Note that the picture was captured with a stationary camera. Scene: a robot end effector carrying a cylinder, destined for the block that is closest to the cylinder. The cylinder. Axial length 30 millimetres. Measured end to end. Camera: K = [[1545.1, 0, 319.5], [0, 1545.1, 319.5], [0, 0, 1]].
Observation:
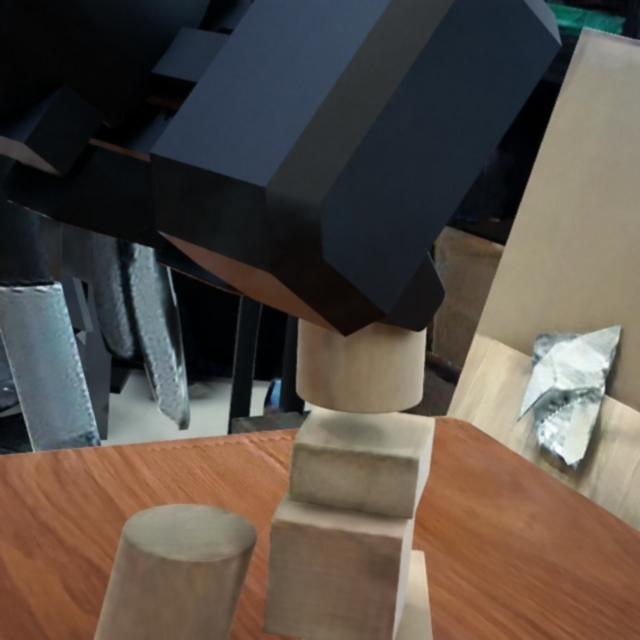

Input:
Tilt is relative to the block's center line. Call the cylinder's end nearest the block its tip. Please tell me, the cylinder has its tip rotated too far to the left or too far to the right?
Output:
Too far to the right.
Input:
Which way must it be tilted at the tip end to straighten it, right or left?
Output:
left
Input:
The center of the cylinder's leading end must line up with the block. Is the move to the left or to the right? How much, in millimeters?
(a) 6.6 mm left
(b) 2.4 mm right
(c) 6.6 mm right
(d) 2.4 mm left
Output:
b
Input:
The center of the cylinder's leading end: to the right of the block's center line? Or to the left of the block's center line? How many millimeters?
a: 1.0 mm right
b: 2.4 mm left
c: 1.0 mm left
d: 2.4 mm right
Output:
b
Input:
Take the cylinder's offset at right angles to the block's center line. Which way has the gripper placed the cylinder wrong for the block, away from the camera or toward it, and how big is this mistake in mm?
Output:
Toward the camera, 1.1 mm.
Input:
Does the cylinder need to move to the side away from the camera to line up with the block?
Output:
Yes
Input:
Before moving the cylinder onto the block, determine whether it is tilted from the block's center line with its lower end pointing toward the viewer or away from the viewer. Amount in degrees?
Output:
Toward, 1°
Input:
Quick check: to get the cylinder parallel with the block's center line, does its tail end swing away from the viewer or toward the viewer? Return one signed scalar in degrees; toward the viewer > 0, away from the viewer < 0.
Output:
1
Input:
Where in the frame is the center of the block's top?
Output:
(366, 427)
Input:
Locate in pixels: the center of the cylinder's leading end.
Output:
(358, 394)
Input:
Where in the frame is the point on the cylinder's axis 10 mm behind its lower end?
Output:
(361, 352)
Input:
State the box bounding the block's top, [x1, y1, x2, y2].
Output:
[291, 399, 436, 458]
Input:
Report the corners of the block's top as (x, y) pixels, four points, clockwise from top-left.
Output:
(316, 399), (436, 417), (420, 458), (291, 439)
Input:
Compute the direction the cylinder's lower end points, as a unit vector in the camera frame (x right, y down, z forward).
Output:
[-0.05, 0.97, 0.25]
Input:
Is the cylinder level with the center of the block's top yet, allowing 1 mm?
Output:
No
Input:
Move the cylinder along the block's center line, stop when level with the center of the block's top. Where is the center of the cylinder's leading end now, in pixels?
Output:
(355, 428)
